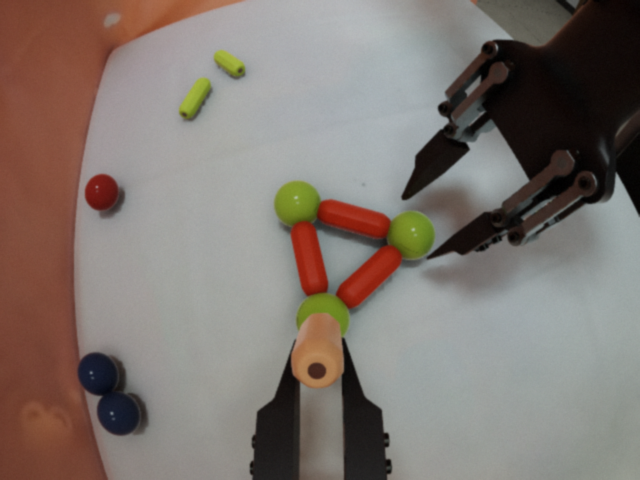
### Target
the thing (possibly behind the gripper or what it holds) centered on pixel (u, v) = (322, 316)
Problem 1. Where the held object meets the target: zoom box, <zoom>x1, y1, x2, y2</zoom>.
<zoom>270, 250, 370, 350</zoom>
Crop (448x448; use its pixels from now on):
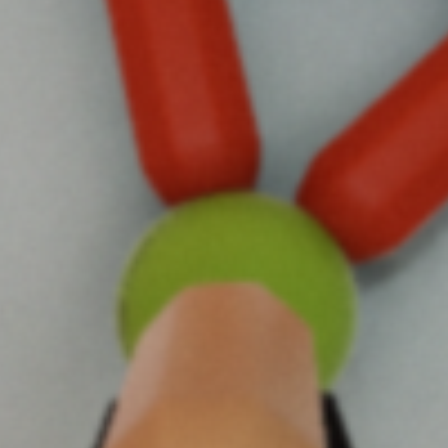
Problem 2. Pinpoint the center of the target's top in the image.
(233, 297)
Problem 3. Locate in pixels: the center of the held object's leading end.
(234, 291)
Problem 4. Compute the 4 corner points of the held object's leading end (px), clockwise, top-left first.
(226, 176), (351, 283), (242, 402), (117, 297)
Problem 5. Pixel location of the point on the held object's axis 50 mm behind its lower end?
(220, 422)
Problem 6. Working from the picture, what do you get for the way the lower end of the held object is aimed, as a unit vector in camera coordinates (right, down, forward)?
[0.03, 0.00, 1.00]
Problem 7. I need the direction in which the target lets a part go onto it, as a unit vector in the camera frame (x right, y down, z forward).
[0.04, 0.35, 0.93]
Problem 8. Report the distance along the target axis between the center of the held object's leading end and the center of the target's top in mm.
Can't tell exactly from nearly end-on: about 0 to 11 mm. A side view would settle it.
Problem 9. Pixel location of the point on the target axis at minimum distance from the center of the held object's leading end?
(231, 290)
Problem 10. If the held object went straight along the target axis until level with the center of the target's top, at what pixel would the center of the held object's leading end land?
(236, 299)
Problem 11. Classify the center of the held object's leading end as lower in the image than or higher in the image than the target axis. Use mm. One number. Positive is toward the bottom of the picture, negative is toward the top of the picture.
0.2
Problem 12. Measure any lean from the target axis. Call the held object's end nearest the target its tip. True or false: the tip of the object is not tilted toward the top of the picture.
False
